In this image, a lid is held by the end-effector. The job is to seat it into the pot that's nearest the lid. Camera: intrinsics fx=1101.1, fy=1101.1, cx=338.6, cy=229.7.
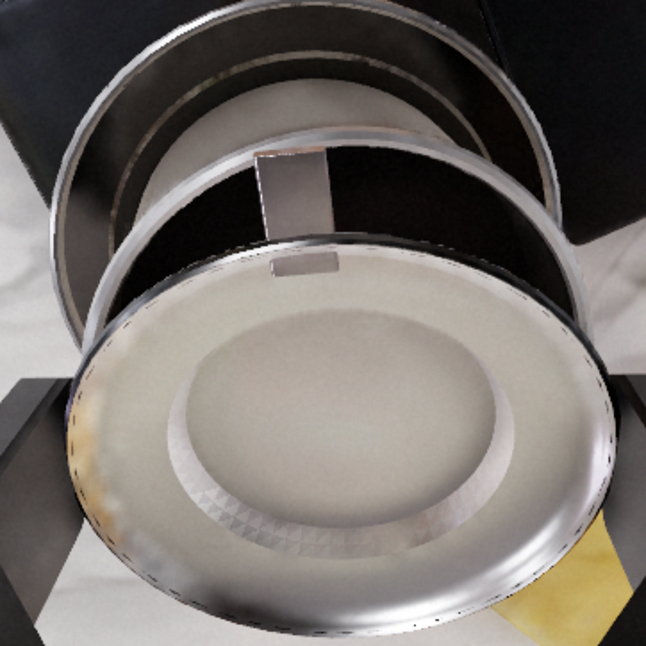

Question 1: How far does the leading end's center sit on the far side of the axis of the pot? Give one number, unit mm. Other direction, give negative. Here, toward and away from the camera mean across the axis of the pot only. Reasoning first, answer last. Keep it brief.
Leading end at x=340, y=414, pot at x=345, y=378
Gap along the axis ≈ 8.4 mm
Pushed straight in, it lands at x=333, y=384
Its miss has a component of 2.7 px to the far side
Scale that way ≈ 6.03 px/mm
Offset = 2.7 / 6.03 = 0.4 mm
Final answer: +0.4

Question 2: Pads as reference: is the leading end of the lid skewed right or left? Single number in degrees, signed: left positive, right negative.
0

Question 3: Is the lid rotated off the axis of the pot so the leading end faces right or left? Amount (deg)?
10° right

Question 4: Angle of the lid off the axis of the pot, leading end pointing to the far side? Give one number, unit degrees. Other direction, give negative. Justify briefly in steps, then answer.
Leading end at x=340, y=414
10 mm back along its center line: x=340, y=468
If it were straight, that would be at x=350, y=455
The difference has a component of 11.9 px to the far side
At about 6.51 px/mm, that's 11.9 / 6.51 = 1.8 mm
Its rear end leans asin(1.8 / 10) = 10° that way, so its leading end points to the near side
Final answer: -10

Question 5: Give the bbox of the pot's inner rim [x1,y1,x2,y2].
[100, 148, 579, 575]

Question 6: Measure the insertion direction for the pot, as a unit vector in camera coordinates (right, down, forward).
[-0.12, -0.37, 0.92]

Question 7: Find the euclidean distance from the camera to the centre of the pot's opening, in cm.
16.0 cm
